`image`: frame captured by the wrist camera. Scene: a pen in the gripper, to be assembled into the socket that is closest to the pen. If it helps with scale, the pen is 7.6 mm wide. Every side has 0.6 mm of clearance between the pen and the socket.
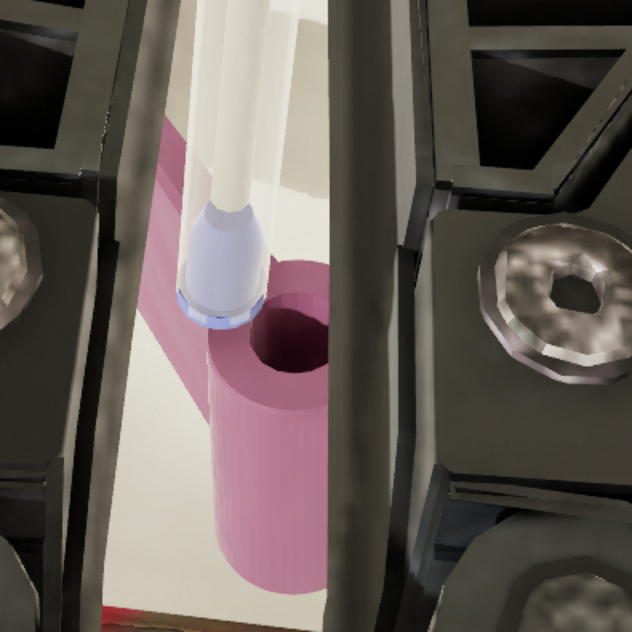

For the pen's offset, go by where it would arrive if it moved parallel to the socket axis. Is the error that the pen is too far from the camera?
No
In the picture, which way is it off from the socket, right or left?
left
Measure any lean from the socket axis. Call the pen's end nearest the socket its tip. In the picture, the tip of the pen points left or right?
left
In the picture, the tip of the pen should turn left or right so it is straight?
right
